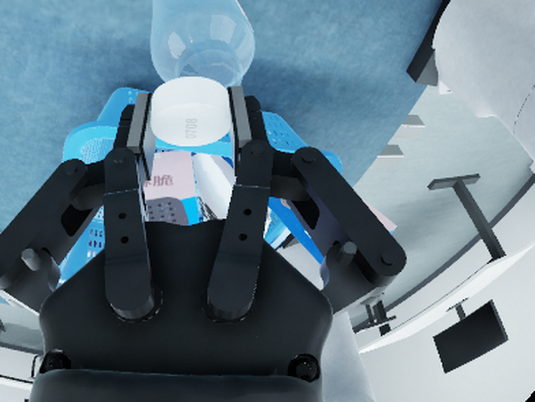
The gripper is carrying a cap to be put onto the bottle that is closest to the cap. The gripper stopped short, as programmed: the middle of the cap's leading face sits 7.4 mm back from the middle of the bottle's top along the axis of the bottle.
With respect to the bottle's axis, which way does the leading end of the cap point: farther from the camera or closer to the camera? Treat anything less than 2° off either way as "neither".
closer
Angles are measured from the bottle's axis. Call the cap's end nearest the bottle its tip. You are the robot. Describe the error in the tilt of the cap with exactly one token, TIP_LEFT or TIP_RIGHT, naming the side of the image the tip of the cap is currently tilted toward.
TIP_RIGHT
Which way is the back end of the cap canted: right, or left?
It's canted left.
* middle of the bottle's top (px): [212, 87]
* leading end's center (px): [190, 98]
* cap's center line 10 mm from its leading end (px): [190, 116]
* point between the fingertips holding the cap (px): [191, 112]
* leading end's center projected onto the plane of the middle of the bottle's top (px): [189, 88]
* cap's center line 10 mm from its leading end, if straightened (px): [192, 112]
